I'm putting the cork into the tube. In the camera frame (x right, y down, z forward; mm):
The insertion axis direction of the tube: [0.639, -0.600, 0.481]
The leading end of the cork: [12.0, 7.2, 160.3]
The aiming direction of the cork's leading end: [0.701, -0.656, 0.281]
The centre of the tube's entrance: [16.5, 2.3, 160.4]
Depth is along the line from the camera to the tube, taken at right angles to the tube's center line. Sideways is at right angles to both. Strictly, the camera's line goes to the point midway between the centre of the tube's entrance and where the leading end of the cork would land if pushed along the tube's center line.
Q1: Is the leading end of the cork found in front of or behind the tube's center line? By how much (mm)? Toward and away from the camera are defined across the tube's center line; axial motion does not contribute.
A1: 3 mm behind
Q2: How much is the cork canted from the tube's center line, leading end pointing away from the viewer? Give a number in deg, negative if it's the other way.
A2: -12
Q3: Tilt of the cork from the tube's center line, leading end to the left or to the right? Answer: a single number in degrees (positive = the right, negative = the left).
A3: 1
